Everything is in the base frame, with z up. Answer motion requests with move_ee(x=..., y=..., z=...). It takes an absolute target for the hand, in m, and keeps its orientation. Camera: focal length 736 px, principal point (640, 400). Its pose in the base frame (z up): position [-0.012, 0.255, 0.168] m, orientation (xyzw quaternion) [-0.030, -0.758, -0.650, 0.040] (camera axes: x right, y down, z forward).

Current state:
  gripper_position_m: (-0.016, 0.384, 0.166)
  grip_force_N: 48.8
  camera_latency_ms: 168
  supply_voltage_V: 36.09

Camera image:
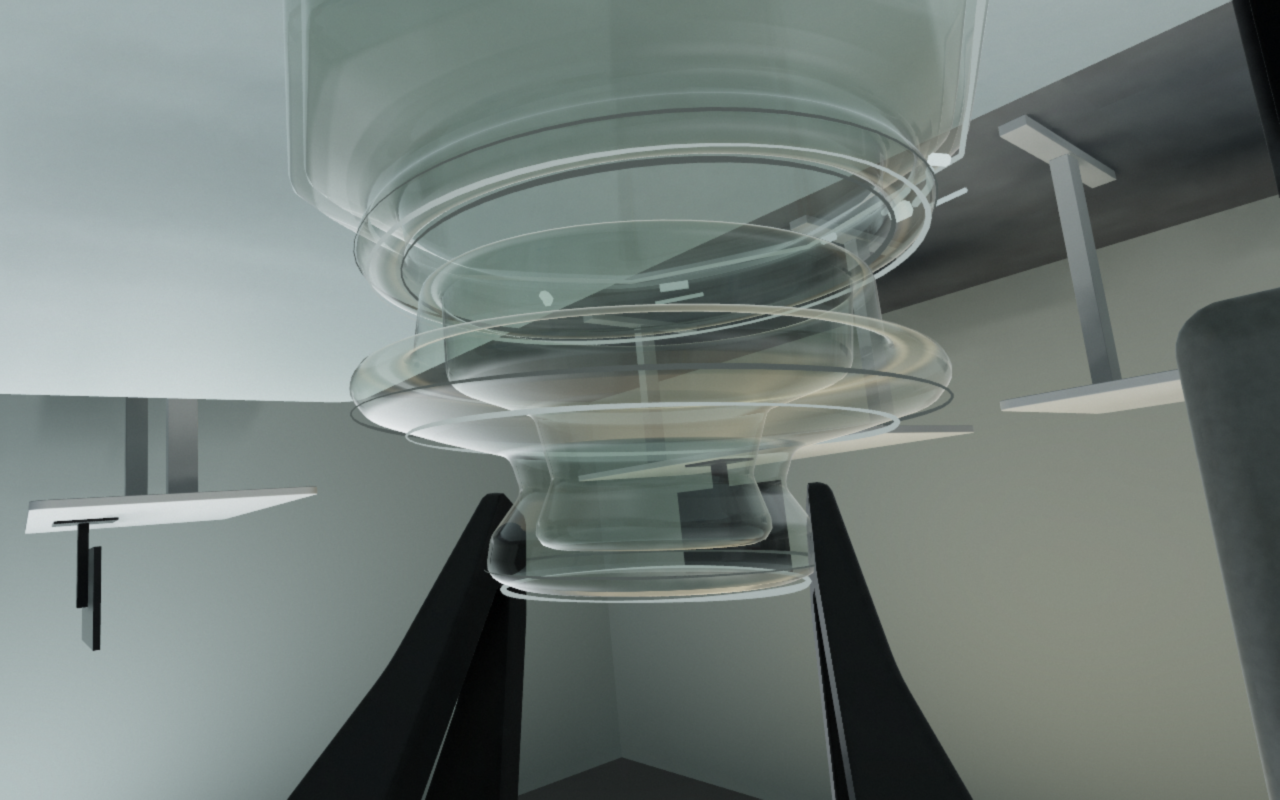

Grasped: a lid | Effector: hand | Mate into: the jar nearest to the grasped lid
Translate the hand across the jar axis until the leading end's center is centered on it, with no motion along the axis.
move_ee(x=-0.016, y=0.382, z=0.166)
